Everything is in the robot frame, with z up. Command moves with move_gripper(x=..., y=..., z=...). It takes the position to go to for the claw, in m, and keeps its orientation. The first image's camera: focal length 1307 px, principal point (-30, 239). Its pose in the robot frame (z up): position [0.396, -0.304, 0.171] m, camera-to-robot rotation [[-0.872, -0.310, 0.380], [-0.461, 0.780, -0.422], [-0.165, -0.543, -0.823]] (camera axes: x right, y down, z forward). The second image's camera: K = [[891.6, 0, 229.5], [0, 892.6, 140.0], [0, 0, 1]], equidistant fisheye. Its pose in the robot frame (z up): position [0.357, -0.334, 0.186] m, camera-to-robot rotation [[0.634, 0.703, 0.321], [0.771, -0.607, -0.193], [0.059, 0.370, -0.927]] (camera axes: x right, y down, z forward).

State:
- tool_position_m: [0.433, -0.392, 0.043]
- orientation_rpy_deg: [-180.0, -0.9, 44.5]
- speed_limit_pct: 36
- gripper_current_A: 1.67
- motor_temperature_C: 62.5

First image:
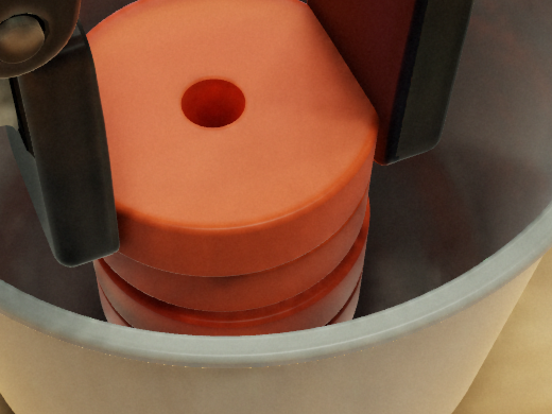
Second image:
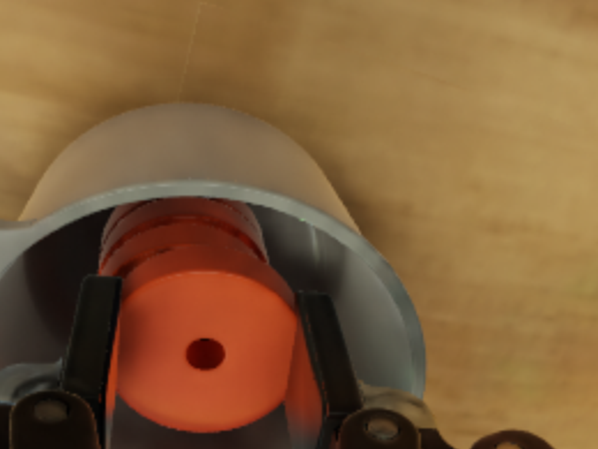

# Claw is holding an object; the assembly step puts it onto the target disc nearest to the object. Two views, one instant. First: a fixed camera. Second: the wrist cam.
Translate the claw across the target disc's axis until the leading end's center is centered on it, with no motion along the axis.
move_gripper(x=0.434, y=-0.398, z=0.043)
